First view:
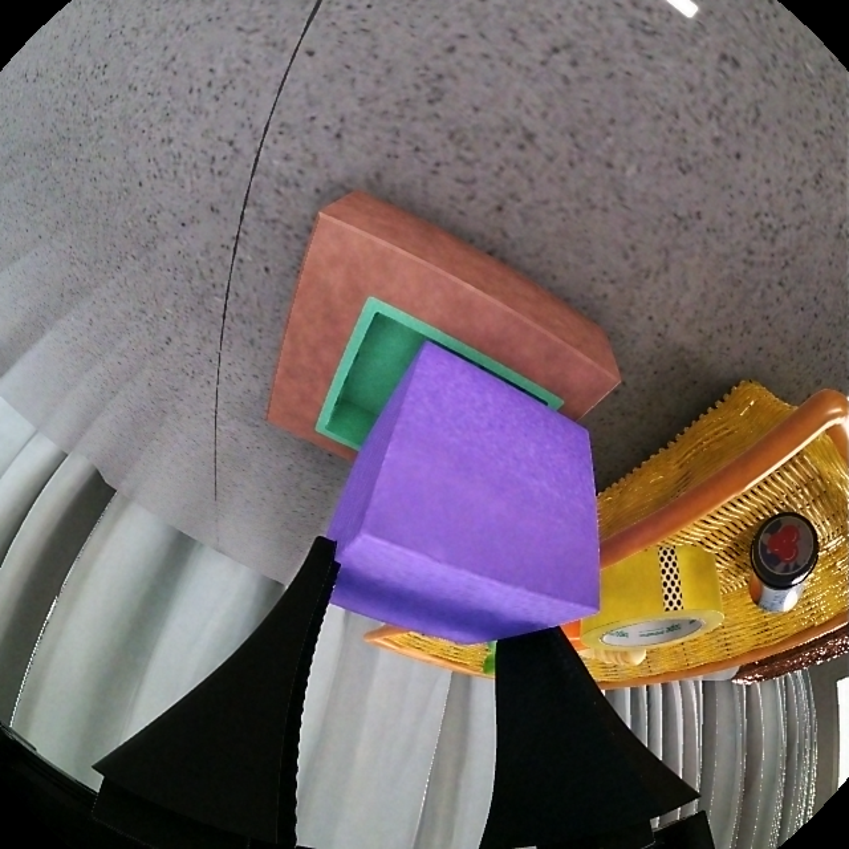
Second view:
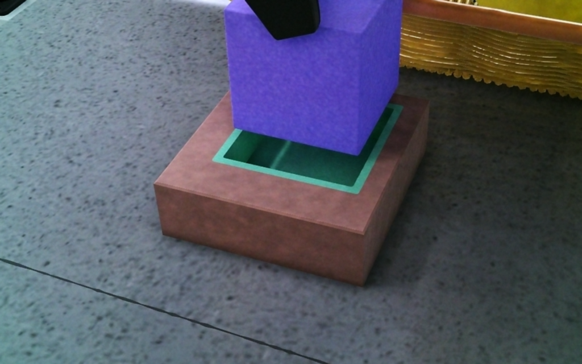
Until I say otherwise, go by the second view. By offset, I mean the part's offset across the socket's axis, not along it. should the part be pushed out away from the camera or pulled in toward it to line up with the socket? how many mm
pulled in toward the camera, 15 mm

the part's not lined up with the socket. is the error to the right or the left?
to the right
